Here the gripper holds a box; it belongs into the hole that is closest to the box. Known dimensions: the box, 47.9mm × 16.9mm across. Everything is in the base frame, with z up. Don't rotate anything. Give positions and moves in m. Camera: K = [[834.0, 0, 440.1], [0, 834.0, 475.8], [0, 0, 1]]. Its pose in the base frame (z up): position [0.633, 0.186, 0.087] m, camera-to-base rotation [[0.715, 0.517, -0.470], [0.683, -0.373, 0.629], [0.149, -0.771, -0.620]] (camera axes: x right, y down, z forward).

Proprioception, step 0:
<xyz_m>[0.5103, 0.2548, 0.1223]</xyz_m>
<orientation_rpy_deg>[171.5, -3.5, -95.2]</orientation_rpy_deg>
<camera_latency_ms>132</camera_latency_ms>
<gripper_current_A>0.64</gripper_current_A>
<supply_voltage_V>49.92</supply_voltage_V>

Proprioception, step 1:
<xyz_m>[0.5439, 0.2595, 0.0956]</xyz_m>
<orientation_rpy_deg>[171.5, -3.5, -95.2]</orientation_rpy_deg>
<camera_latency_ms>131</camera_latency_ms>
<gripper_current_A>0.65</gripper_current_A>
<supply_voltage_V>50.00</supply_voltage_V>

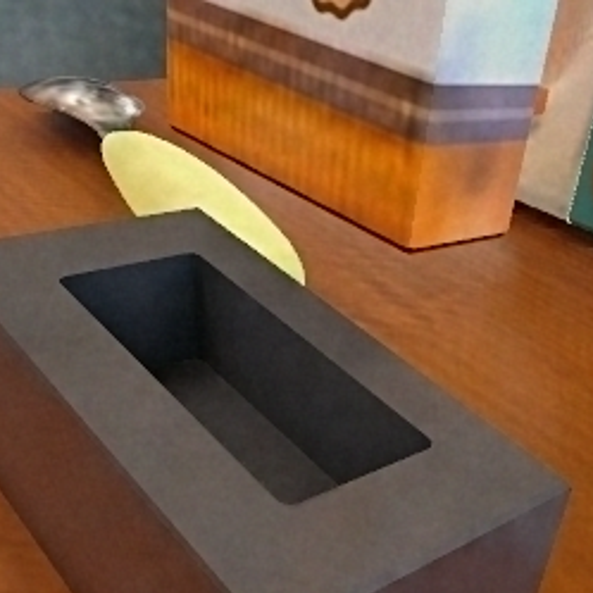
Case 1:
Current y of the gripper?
0.2595 m
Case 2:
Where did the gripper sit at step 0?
[0.5103, 0.2548, 0.1223]
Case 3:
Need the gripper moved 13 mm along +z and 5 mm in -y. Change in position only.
[0.0000, -0.0050, 0.0130]
